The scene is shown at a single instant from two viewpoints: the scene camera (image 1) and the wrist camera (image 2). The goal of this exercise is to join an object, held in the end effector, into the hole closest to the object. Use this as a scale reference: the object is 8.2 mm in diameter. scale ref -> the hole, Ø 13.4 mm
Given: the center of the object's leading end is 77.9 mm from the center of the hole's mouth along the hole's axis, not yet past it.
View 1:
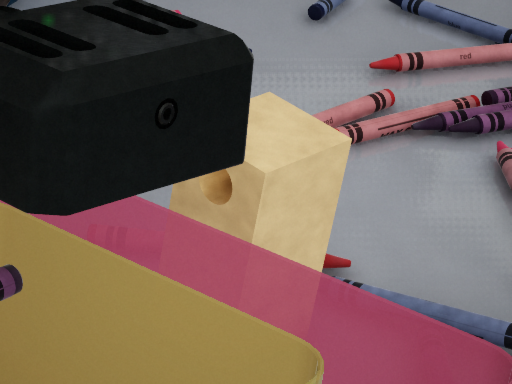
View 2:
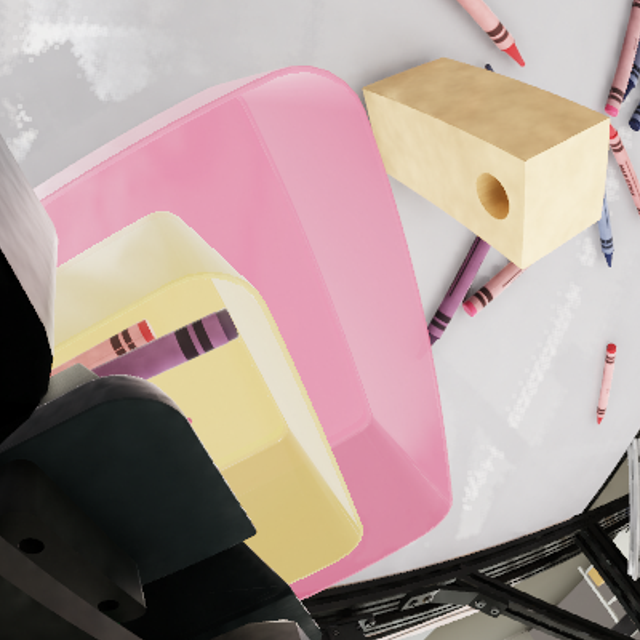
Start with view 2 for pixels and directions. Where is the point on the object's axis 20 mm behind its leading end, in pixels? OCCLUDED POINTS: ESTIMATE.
[159, 355]
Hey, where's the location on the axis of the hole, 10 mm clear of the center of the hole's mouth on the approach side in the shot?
[466, 210]
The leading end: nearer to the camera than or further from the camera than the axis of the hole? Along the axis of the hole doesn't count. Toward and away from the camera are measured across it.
further
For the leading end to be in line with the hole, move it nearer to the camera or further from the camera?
nearer
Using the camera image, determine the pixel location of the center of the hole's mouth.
[492, 196]
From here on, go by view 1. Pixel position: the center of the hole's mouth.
[215, 182]
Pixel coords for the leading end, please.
[14, 277]
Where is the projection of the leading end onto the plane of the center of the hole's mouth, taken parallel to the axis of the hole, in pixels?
[215, 196]
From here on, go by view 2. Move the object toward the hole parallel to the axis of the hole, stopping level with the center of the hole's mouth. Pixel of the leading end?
[482, 193]
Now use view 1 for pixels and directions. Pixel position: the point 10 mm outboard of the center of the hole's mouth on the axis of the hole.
[192, 192]
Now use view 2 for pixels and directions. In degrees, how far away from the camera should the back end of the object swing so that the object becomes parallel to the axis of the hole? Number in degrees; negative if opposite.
-2
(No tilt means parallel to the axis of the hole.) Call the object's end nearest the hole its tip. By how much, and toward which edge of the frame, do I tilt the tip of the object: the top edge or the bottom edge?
2° toward the top edge
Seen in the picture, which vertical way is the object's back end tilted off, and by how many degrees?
Up, 2°
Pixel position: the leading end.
[233, 321]
